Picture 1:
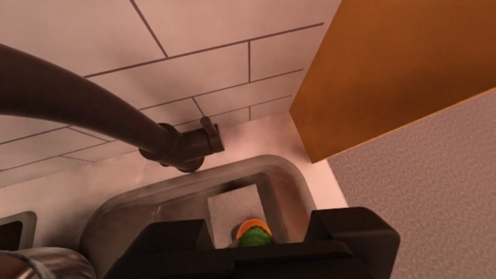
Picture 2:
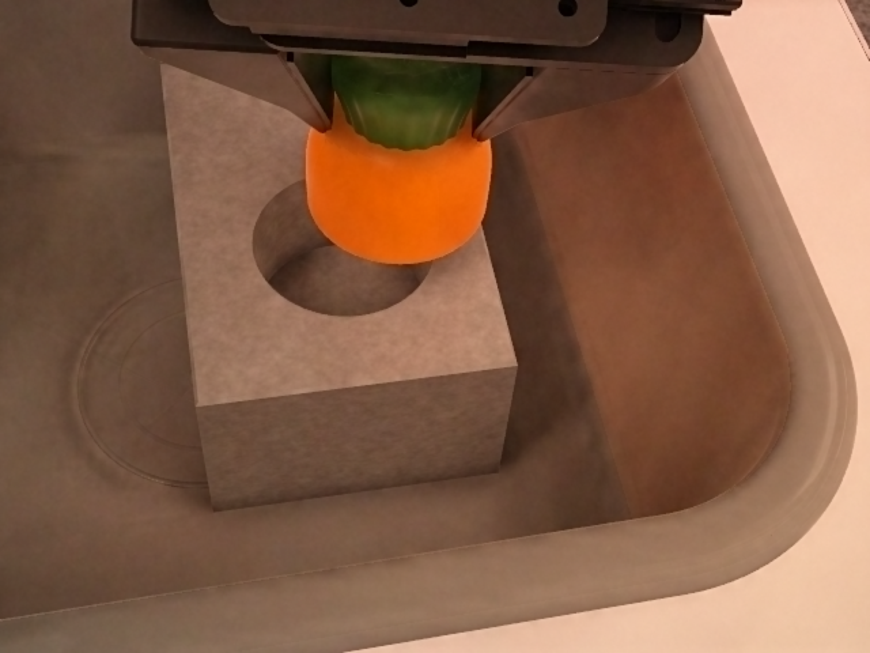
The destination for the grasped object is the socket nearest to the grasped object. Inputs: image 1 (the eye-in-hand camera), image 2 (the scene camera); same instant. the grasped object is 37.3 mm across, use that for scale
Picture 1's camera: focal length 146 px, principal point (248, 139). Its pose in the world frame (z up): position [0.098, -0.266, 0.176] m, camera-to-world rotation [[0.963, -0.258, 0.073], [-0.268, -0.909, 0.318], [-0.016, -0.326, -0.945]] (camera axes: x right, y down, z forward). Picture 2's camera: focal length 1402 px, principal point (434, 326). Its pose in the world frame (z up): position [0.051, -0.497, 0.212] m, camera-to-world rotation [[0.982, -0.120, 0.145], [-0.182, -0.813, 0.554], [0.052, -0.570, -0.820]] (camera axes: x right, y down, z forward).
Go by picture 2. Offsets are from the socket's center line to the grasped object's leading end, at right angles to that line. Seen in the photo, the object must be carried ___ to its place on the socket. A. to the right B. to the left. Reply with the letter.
B
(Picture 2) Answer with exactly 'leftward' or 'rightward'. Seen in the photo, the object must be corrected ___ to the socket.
leftward
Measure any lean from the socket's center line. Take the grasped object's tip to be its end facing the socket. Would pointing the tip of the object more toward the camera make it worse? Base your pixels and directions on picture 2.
Yes
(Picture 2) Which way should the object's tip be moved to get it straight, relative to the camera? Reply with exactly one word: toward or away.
away
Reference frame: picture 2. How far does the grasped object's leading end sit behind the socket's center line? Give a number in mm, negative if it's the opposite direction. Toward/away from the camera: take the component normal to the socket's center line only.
4.7
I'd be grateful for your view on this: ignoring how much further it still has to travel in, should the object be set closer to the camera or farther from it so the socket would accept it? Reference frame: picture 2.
closer
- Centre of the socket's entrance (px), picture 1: (245, 241)
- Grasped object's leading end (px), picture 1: (254, 237)
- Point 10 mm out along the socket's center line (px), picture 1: (244, 244)
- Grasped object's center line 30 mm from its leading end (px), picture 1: (254, 244)
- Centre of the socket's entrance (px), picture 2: (344, 241)
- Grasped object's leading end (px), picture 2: (396, 199)
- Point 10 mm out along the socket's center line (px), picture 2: (344, 211)
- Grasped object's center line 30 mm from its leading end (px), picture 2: (401, 87)
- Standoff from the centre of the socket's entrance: 8.4 mm
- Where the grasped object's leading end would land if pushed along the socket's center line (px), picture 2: (395, 225)
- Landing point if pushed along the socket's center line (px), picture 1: (254, 235)
